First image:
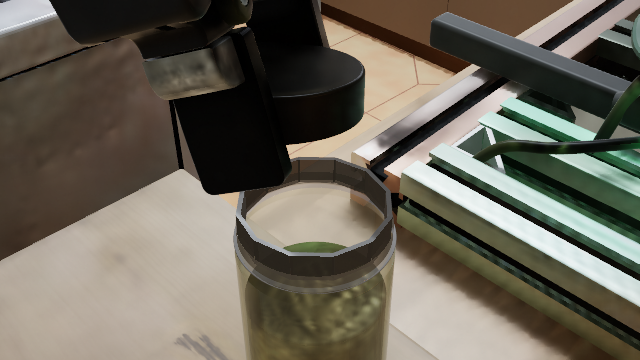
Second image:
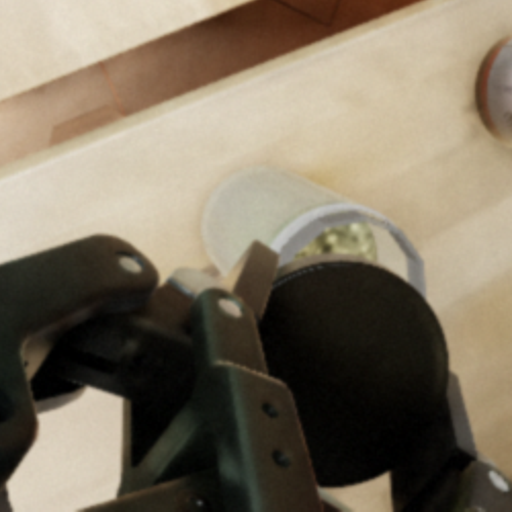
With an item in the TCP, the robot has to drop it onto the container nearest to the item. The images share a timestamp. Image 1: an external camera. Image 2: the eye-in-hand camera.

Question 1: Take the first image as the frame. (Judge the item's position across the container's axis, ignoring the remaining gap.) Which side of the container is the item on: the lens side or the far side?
the far side
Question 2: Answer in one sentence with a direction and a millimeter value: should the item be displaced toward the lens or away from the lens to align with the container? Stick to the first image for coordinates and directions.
It should be displaced 12 mm toward the lens.
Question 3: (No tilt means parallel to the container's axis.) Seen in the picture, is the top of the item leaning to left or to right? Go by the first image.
right
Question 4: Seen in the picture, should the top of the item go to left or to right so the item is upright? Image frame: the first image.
left
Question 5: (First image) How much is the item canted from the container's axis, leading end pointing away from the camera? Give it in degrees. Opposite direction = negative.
-12
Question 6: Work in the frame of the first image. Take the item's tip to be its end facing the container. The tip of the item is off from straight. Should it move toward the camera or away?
away
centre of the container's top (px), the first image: (314, 202)
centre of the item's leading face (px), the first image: (271, 110)
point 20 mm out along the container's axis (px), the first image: (313, 144)
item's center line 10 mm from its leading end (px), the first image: (270, 75)
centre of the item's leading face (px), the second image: (330, 359)
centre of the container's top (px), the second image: (353, 297)
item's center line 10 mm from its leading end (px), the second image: (337, 372)
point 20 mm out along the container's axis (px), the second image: (383, 320)
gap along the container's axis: 23 mm
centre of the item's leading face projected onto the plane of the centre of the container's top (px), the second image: (301, 327)
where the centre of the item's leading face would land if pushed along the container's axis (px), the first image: (274, 178)
